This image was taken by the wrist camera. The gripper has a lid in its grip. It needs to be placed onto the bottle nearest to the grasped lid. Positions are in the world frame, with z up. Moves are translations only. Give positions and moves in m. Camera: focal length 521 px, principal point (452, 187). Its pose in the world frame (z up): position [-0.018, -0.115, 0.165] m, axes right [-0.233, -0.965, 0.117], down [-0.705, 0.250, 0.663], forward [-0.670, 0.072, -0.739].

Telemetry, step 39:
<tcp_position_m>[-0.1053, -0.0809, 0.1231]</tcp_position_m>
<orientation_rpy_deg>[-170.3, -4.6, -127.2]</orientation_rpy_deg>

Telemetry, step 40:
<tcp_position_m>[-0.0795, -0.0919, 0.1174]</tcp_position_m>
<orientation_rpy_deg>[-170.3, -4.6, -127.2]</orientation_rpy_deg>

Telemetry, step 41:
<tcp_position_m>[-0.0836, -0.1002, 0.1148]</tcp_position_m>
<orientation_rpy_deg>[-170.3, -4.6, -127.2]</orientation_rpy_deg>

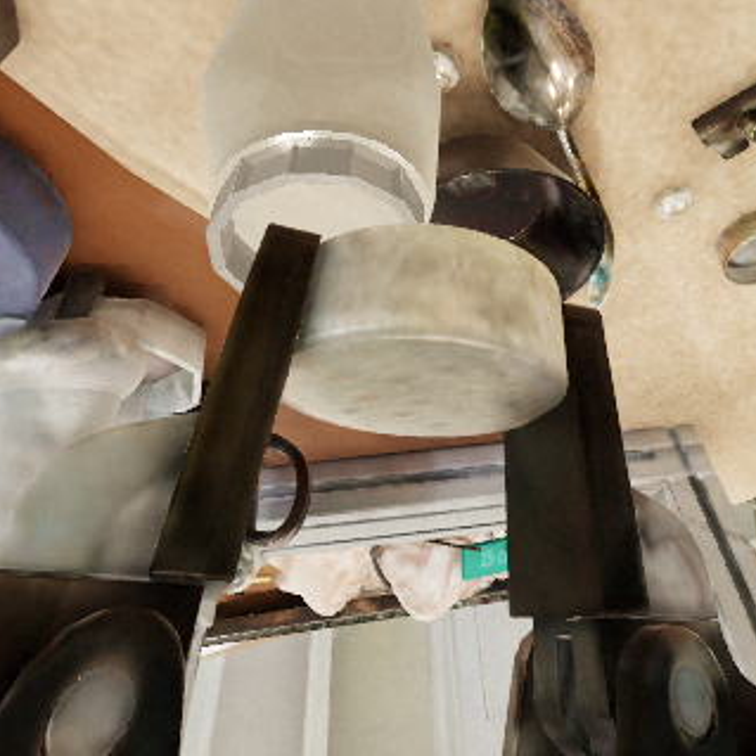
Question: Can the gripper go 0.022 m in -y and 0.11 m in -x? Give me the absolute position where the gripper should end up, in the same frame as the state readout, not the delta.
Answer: [-0.1936, -0.1222, 0.1148]
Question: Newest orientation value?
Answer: [-170.3, -4.6, -127.2]
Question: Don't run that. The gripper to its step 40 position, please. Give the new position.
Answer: [-0.0795, -0.0919, 0.1174]
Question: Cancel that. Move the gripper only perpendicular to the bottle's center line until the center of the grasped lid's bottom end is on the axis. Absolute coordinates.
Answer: [-0.0789, -0.0842, 0.1148]
